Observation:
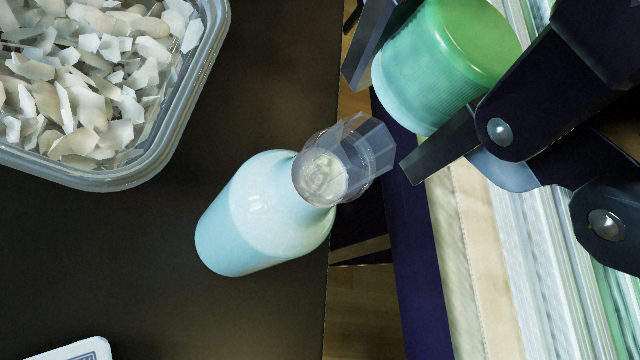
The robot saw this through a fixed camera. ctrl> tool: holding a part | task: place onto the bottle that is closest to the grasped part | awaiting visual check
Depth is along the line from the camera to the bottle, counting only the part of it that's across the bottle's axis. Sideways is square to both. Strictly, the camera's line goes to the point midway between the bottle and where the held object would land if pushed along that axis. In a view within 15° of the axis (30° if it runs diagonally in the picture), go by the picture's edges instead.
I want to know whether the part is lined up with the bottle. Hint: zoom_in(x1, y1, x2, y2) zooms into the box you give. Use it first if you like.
zoom_in(300, 0, 580, 280)
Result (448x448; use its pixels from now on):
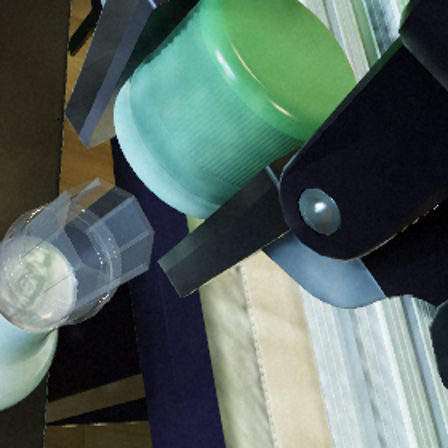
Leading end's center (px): [186, 145]
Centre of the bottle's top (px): [107, 230]
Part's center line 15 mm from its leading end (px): [259, 78]
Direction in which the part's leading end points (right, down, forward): [-0.43, 0.40, 0.81]
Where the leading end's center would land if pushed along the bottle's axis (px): [99, 212]
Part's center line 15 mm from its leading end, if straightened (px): [260, 89]

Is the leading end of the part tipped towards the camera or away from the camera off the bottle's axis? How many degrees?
5° towards

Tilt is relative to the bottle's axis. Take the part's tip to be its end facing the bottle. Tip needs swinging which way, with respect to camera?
Away from the camera.

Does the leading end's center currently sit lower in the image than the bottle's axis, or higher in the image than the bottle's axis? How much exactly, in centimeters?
0.3 cm higher

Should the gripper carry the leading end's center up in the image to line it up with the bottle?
No
